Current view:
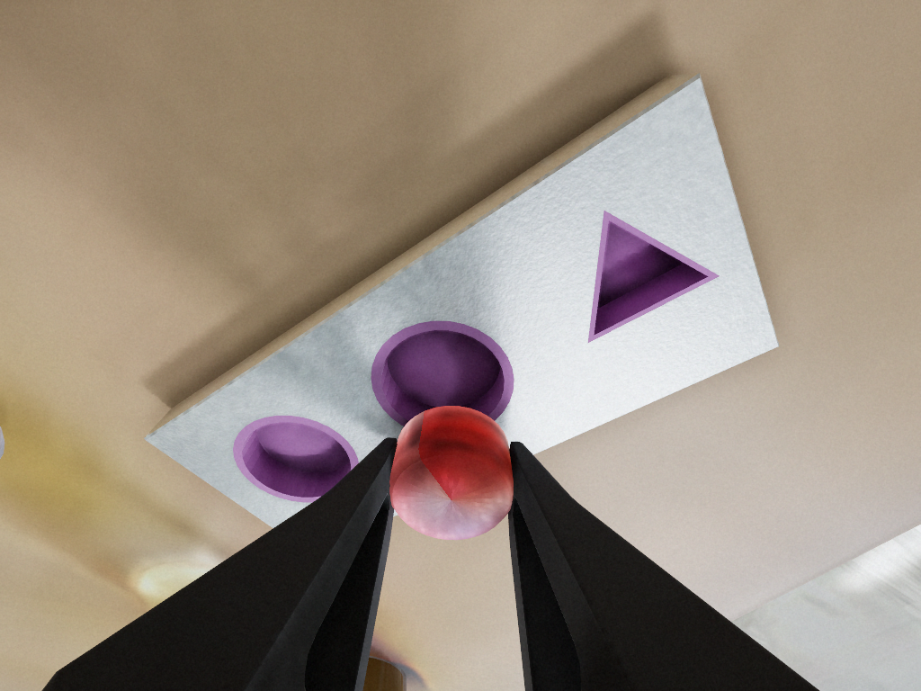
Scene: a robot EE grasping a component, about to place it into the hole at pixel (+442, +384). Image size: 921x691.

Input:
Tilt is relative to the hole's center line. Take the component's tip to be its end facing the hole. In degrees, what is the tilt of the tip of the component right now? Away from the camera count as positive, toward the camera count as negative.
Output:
+4°

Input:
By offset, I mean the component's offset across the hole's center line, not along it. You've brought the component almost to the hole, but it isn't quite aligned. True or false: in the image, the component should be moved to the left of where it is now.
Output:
True

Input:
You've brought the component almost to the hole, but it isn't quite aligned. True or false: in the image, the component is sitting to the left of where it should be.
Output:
False

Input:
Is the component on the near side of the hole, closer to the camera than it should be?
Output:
No
